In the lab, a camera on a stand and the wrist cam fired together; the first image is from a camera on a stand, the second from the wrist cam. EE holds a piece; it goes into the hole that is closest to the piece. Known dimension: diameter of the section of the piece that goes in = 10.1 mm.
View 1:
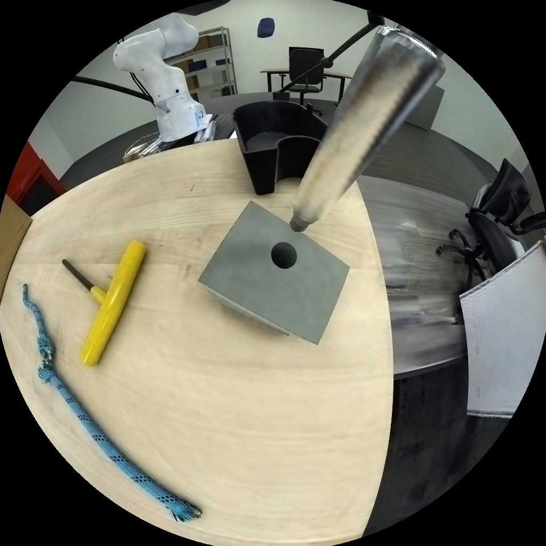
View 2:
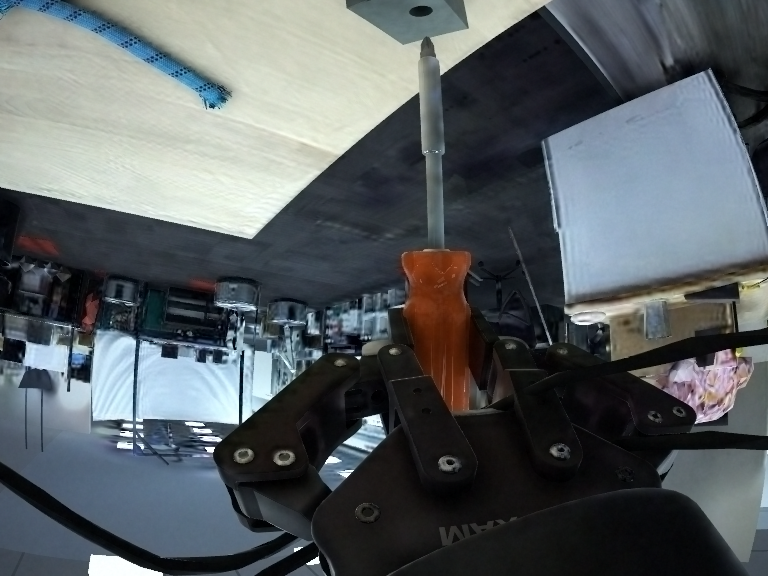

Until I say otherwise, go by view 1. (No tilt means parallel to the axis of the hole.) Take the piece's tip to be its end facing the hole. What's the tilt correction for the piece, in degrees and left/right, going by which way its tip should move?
8° left
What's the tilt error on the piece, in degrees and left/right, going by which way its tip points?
8° right
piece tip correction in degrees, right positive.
-8
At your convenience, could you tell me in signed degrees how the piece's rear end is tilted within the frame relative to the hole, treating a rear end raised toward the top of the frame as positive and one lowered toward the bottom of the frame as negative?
+4°
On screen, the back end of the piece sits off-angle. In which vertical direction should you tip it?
Down
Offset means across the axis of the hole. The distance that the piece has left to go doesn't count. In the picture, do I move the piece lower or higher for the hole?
Move it lower in the picture.
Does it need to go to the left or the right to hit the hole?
right
